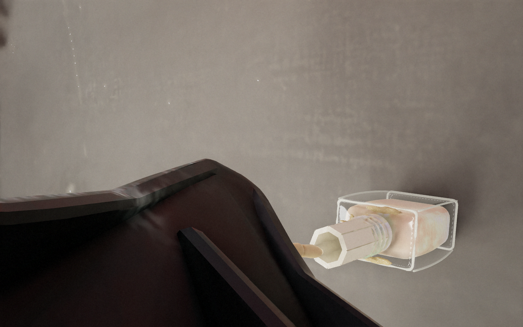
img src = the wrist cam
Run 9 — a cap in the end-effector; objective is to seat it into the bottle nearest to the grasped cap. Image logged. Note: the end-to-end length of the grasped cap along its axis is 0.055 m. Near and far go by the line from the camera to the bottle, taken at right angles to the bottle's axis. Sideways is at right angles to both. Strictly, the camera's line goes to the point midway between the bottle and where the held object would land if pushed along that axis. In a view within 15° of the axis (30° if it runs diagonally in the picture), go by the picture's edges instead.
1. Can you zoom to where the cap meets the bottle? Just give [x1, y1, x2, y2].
[280, 180, 380, 280]
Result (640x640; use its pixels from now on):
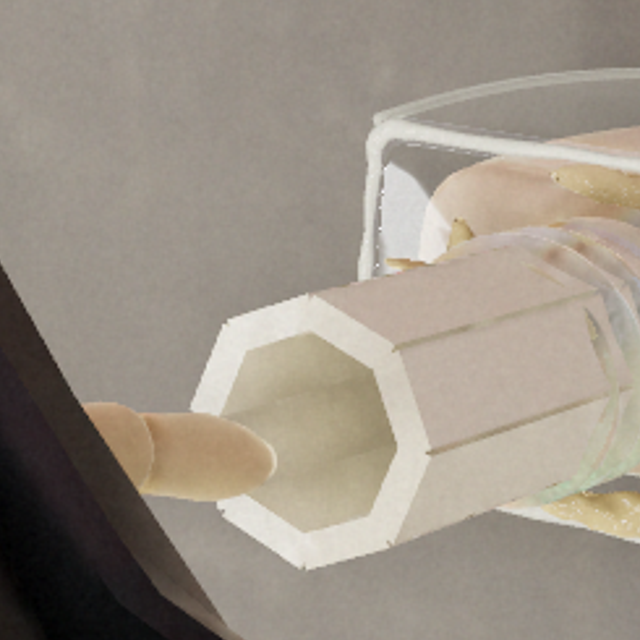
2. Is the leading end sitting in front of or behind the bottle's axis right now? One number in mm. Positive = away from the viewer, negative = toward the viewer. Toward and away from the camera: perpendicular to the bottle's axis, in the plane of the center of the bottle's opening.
-0.4
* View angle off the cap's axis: 29°
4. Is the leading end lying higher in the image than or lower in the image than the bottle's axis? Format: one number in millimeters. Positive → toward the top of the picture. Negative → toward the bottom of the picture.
-0.3
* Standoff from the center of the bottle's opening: 5.3 mm
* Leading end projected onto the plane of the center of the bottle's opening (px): (319,437)
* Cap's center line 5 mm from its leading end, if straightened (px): (180,481)
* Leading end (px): (250,459)
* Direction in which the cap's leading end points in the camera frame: [0.58, 0.16, 0.80]
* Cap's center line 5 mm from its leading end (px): (186,455)
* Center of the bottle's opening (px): (307,432)
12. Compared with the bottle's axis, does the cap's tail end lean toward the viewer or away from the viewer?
Toward
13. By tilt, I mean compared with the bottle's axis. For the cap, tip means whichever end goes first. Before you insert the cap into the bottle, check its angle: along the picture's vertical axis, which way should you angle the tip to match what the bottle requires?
Up
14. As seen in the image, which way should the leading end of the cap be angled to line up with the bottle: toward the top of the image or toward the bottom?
top
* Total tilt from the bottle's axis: 11°
